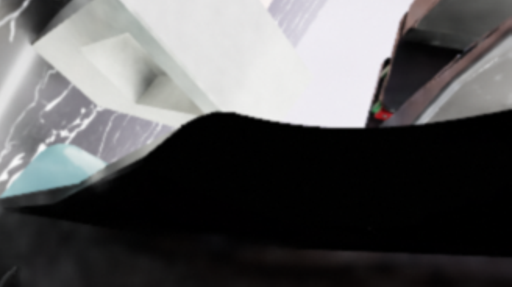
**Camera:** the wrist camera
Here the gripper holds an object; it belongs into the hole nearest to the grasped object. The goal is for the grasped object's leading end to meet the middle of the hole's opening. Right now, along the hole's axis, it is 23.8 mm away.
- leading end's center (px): (131, 183)
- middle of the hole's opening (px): (132, 77)
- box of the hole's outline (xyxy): [77, 32, 208, 117]
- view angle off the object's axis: 84 degrees
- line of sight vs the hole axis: 75 degrees
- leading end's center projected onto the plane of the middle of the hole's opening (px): (197, 97)
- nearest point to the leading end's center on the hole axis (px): (79, 143)
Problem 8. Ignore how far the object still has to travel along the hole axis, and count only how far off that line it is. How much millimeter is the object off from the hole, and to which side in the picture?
16 mm to the right
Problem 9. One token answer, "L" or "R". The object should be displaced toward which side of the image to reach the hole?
L
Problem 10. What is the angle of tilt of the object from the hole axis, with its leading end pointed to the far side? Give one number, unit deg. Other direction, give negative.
5
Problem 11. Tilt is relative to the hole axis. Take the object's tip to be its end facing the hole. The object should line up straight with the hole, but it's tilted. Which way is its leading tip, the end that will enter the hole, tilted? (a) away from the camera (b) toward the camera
a
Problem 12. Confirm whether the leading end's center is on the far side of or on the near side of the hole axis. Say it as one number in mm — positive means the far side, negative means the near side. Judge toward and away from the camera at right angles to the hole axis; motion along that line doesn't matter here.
-20
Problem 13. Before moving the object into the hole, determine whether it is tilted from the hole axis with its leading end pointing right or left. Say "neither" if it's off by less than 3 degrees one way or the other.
neither
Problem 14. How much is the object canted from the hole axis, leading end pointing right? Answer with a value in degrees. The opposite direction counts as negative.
1
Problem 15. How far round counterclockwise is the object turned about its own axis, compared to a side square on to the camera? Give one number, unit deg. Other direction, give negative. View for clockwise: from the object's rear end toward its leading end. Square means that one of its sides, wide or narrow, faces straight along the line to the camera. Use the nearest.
-32
